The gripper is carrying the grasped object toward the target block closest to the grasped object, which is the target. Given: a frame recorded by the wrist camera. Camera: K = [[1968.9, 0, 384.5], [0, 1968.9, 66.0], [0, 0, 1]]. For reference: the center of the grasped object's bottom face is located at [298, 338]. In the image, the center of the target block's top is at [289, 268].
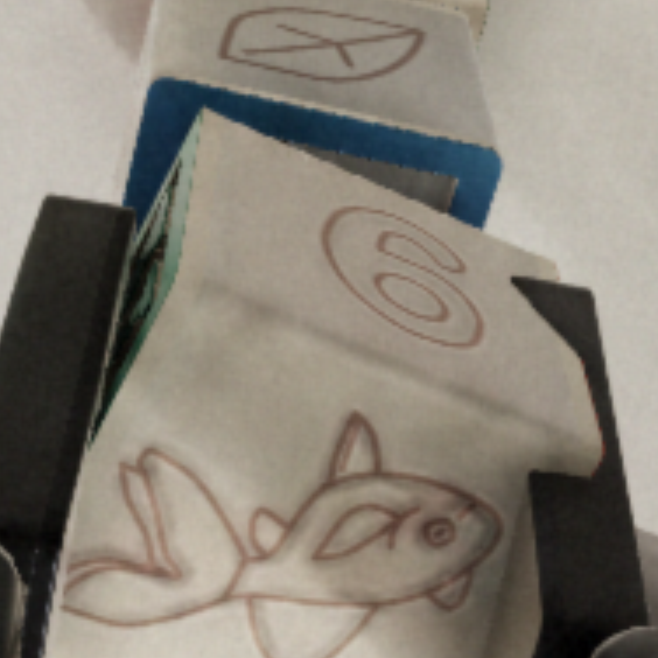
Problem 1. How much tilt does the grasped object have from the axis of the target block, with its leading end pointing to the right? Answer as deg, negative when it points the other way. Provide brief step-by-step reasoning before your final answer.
Leading end at [298, 338]
20 mm back along its center line: [296, 472]
If it were straight, that would be at [298, 495]
The difference has a component of 1.6 px to the left
At about 14.43 px/mm, that's 1.6 / 14.43 = 0.1 mm
Its tail end leans asin(0.1 / 20) = 0° that way
Answer: 0

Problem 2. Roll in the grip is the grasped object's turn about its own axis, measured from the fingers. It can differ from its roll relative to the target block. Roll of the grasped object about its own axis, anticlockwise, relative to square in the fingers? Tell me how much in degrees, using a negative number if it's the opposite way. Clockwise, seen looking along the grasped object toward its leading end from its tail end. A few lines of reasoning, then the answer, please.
Across its leading end, its midline runs from [123, 264] to [467, 409]
Square in the fingers, that would run from [109, 308] to [484, 368]
So it's rolled about 15° clockwise
Answer: -15

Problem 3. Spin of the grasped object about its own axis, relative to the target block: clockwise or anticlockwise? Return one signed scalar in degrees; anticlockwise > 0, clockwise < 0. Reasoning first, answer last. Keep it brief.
Across its leading end, its midline runs from [123, 264] to [467, 409]
Matched to the target block, that would run from [111, 298] to [481, 378]
So it's rolled about 12° clockwise
Answer: -12

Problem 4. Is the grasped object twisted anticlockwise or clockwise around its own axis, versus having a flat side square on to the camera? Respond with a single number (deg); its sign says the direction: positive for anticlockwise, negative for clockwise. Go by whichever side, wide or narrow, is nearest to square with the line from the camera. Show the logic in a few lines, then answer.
Across its leading end, its midline runs from [123, 264] to [467, 409]
Square to the camera, that would run from [107, 337] to [488, 339]
So it's rolled about 25° clockwise
Answer: -25

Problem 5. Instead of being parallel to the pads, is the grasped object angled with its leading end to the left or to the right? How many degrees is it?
0°

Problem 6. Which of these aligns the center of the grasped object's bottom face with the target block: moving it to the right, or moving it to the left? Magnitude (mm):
Left, 0.7 mm

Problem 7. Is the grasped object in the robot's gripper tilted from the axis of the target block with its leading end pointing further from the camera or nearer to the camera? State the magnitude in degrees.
Further, 5°
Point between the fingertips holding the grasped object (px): [297, 348]
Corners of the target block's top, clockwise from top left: [149, 75], [511, 154], [417, 444], [78, 378]
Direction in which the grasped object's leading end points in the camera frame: [-0.04, -0.33, 0.94]
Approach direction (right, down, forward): [-0.04, -0.42, 0.91]
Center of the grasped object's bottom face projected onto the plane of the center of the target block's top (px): [298, 271]
